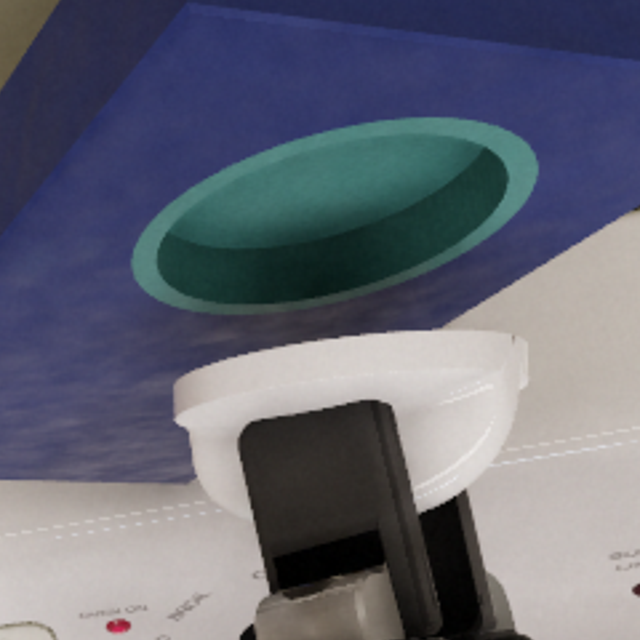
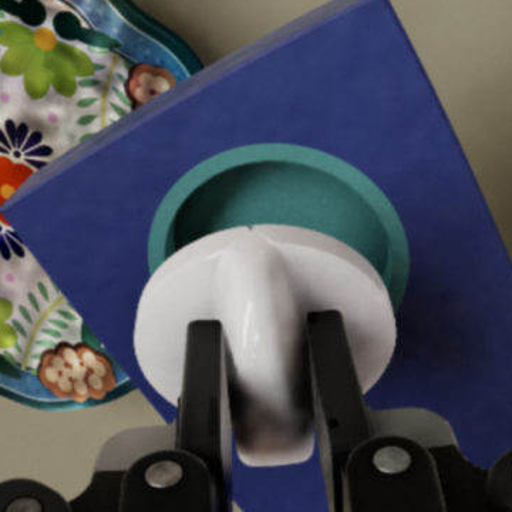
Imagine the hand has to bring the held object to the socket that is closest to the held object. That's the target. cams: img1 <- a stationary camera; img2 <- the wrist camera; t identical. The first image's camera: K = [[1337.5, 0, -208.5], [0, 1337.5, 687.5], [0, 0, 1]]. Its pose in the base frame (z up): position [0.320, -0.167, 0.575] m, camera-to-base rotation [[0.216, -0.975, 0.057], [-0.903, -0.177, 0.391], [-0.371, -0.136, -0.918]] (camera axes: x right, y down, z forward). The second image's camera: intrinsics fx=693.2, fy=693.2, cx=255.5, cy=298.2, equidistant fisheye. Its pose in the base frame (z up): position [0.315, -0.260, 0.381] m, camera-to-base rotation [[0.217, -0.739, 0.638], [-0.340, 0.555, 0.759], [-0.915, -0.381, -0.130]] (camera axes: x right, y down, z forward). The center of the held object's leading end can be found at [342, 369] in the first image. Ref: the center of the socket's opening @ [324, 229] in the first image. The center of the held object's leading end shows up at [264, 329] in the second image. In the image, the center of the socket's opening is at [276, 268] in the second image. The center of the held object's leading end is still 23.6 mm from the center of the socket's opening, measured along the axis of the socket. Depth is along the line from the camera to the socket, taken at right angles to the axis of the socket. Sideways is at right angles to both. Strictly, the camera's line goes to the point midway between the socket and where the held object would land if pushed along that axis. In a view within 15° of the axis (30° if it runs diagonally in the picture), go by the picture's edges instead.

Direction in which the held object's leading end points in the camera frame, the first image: [-0.05, -1.00, -0.03]
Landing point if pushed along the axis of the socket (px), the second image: [274, 269]
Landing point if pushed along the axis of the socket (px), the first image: [321, 229]

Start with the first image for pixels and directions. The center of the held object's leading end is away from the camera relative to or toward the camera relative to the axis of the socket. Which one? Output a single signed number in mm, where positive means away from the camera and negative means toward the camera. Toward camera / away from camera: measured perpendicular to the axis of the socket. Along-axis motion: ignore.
0

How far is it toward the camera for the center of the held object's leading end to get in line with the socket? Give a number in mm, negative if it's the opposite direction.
0

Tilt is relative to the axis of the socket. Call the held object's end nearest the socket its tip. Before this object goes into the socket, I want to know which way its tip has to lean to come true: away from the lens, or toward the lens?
Away from the lens
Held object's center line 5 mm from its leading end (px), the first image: [343, 402]
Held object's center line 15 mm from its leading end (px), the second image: [267, 386]
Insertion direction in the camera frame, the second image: [0.10, -0.54, 0.84]
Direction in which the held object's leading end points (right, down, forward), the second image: [-0.03, -0.66, 0.75]
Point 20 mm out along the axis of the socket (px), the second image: [269, 317]
